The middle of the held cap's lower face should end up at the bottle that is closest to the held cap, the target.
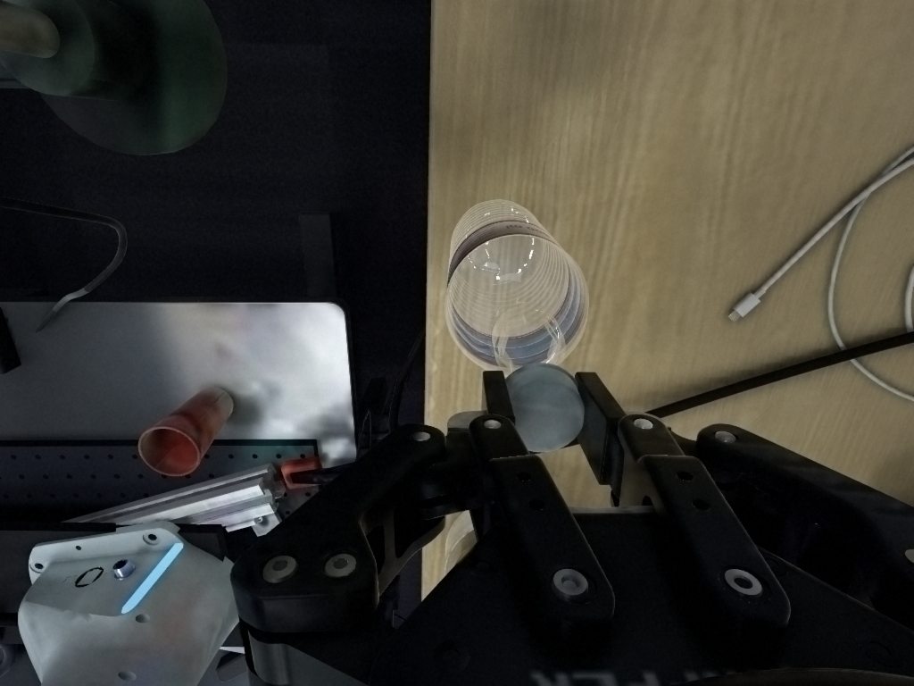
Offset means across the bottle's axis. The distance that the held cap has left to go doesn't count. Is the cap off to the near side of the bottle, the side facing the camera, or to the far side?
far
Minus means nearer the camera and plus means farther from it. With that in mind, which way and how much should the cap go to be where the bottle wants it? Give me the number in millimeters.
-14.3 mm
